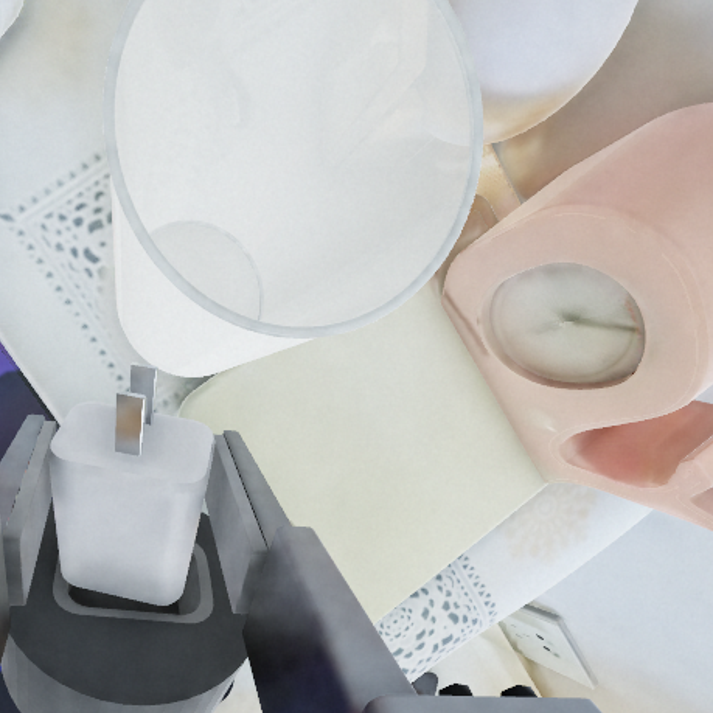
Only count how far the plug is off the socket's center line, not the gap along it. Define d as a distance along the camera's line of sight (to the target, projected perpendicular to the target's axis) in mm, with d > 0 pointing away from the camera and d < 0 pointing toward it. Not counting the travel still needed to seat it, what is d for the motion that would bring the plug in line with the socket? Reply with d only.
1
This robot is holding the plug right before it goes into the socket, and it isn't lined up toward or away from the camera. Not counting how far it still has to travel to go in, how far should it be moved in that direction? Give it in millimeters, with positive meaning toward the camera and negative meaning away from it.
-1 mm
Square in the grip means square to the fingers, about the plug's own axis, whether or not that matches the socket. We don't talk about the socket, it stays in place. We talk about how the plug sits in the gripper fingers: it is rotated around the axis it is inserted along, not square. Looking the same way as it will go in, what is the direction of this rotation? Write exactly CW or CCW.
CW
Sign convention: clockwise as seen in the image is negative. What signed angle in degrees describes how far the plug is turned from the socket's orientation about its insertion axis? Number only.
-13
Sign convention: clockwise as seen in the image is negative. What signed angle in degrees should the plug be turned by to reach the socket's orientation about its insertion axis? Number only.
13
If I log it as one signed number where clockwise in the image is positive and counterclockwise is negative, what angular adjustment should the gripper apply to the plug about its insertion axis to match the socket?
-13°
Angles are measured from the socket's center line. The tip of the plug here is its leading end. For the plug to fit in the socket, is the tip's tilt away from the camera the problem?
Yes
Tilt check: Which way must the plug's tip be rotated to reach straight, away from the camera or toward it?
The tip must be rotated 6° toward the camera.
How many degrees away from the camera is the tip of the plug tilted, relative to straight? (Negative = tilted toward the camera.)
6°
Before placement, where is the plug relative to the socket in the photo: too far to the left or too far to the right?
It's too far to the left.
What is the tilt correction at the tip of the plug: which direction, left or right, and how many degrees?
Left, 5°
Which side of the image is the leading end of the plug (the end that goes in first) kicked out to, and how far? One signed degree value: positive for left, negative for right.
-5°
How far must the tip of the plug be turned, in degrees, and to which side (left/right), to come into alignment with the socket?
5 degrees, left
